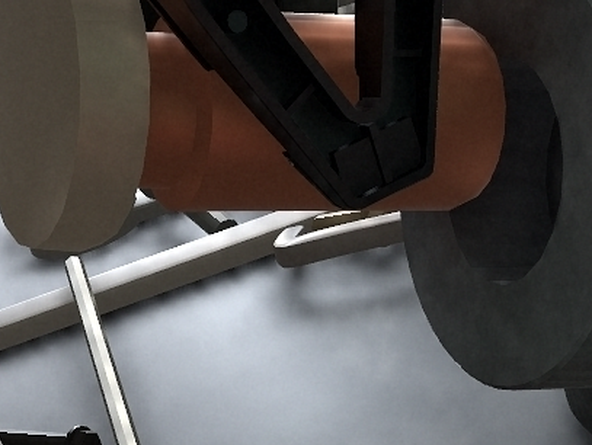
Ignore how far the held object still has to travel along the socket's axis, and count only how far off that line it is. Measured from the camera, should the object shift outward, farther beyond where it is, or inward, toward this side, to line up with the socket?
Inward

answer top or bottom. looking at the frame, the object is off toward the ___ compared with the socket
top

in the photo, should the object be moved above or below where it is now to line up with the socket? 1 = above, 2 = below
2
